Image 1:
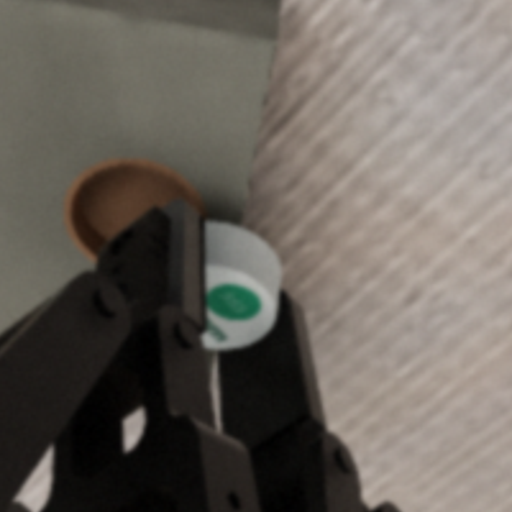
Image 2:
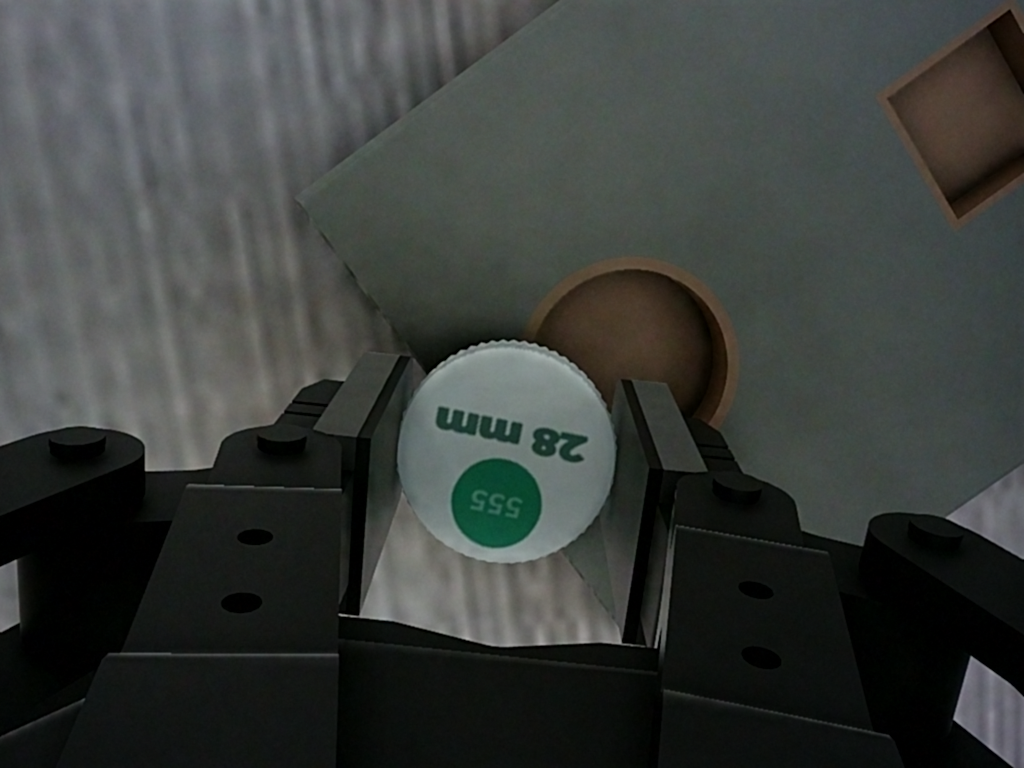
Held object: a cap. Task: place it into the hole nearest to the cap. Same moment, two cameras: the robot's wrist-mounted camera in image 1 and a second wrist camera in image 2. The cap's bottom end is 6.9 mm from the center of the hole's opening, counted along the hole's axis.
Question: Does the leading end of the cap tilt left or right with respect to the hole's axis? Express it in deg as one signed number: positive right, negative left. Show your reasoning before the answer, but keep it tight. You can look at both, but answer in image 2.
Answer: Leading end at (507, 443)
10 mm back along its center line: (507, 450)
If it were straight, that would be at (513, 462)
The difference has a component of 6.0 px left
At about 7.14 px/mm, that's 6.0 / 7.14 = 0.8 mm
Its tail end leans asin(0.8 / 10) = 5° that way, so its leading end points right
Answer: 5

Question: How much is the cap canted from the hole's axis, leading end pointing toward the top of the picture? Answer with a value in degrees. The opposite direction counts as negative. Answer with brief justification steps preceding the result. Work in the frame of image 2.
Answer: Leading end at (507, 443)
10 mm back along its center line: (507, 450)
If it were straight, that would be at (513, 462)
The difference has a component of 11.6 px toward the top of the picture
At about 6.91 px/mm, that's 11.6 / 6.91 = 1.7 mm
Its tail end leans asin(1.7 / 10) = 10° that way, so its leading end points toward the bottom of the picture
Answer: -10

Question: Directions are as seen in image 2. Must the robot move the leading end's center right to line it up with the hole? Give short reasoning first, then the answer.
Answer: Leading end at (507, 443), hole at (628, 370)
Gap along the axis ≈ 6.9 mm
Pushed straight in, it lands at (503, 431)
Its miss has a component of 124.8 px left
Scale that way ≈ 6.34 px/mm
Offset = 124.8 / 6.34 = 19.7 mm
Answer: yes

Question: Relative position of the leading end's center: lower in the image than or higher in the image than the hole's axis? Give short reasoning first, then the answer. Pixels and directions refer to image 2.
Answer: Leading end at (507, 443), hole at (628, 370)
Gap along the axis ≈ 6.9 mm
Pushed straight in, it lands at (503, 431)
Its miss has a component of 58.1 px toward the bottom of the picture
Scale that way ≈ 6.24 px/mm
Offset = 58.1 / 6.24 = 9.3 mm
Answer: lower
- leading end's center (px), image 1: (217, 265)
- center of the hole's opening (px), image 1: (135, 219)
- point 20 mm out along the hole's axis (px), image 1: (116, 275)
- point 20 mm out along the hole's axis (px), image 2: (659, 398)
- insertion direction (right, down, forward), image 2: [-0.09, -0.20, 0.97]
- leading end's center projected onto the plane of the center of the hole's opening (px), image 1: (220, 246)

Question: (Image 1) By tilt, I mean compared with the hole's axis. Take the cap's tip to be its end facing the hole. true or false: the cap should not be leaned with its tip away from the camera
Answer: false

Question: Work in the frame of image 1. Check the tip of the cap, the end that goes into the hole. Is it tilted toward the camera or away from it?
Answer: Toward the camera
